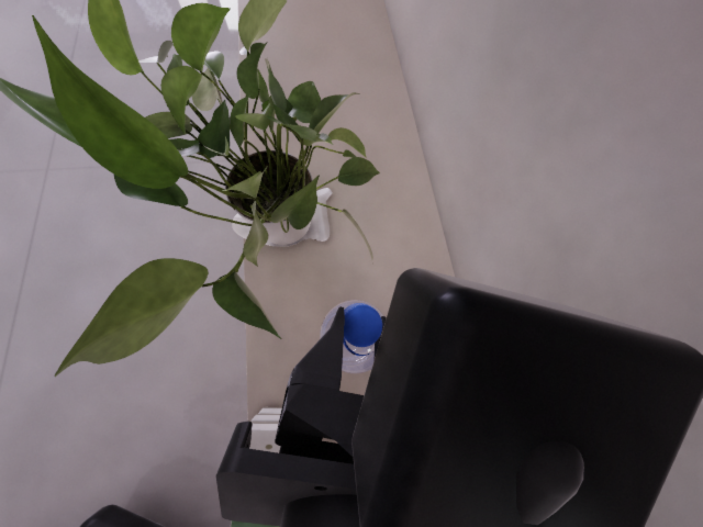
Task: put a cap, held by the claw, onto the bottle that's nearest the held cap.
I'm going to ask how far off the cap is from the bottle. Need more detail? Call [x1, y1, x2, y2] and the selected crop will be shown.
[320, 260, 440, 380]
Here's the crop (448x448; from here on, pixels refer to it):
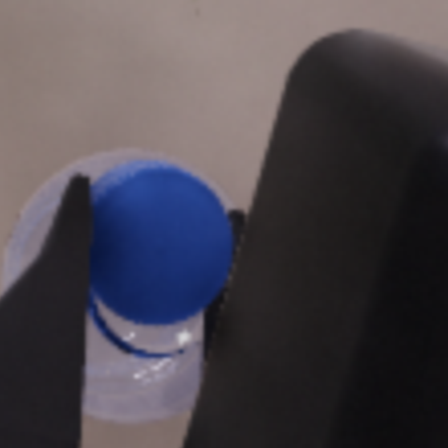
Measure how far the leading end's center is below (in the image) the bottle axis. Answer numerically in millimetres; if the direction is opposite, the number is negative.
-8.9
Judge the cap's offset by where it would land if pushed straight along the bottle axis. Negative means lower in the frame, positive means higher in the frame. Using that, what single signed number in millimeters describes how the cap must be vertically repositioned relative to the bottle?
-8.9 mm
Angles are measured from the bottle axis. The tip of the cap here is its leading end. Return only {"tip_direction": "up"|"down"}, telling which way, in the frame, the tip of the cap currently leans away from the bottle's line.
{"tip_direction": "up"}
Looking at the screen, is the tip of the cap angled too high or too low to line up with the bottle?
Too high
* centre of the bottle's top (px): [161, 284]
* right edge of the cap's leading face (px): [219, 236]
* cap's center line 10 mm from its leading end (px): [156, 244]
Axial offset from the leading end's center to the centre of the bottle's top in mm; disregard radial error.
Hard to tell when looking along the axis: about 0 to 19 mm. A look from the side would settle it.
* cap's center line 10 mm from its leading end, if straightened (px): [153, 235]
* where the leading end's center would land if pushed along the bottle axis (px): [142, 238]
